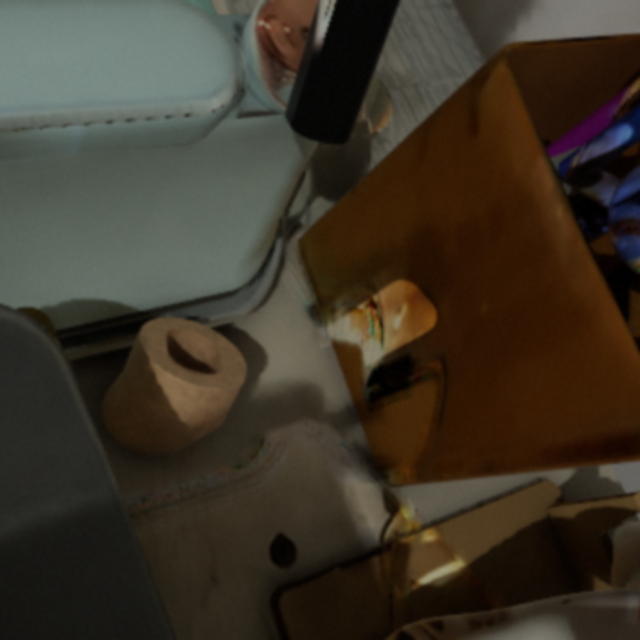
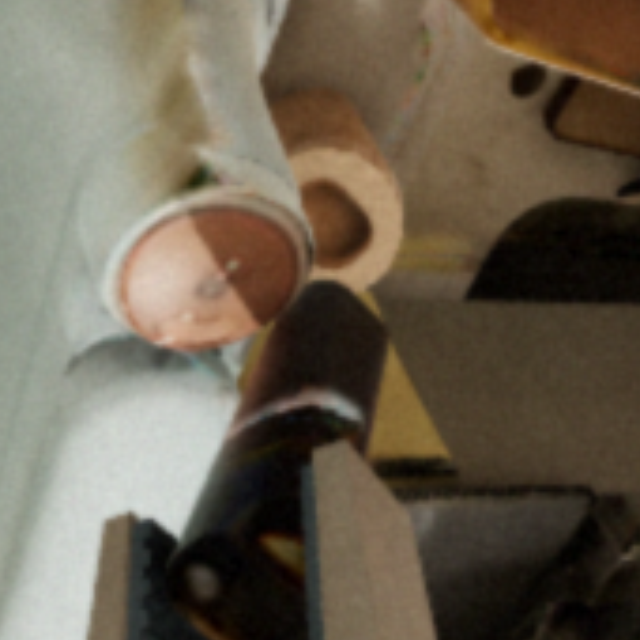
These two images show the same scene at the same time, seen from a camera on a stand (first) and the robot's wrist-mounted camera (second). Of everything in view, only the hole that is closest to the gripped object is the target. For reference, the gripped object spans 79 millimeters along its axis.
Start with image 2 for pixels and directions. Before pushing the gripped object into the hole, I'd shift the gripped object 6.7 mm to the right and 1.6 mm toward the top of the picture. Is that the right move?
No. That move goes the wrong way. Tilt the gripped object's rear end 4° to the right and 8° toward the top of the picture, pivoting on its leading end. Move the gripped object 6.7 mm to the left and 1.6 mm toward the top of the picture. Then push it straight in.
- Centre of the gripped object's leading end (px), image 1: (315, 130)
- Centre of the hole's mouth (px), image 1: (194, 350)
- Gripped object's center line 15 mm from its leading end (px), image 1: (334, 73)
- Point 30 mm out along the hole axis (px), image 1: (228, 273)
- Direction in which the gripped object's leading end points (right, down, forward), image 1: [-0.24, 0.80, 0.54]
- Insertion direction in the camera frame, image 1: [-0.37, 0.80, 0.47]
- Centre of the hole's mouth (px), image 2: (326, 225)
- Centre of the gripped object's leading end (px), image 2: (334, 329)
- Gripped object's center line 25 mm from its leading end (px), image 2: (313, 395)
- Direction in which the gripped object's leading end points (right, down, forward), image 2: [0.17, -0.53, 0.83]
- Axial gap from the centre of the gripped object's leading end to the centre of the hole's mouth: 80.2 mm
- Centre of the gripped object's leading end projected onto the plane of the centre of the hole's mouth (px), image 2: (353, 232)
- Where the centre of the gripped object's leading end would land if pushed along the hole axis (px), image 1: (206, 364)
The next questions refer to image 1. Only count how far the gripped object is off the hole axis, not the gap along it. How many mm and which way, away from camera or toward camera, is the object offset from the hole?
4.2 mm toward the camera.
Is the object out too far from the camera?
No
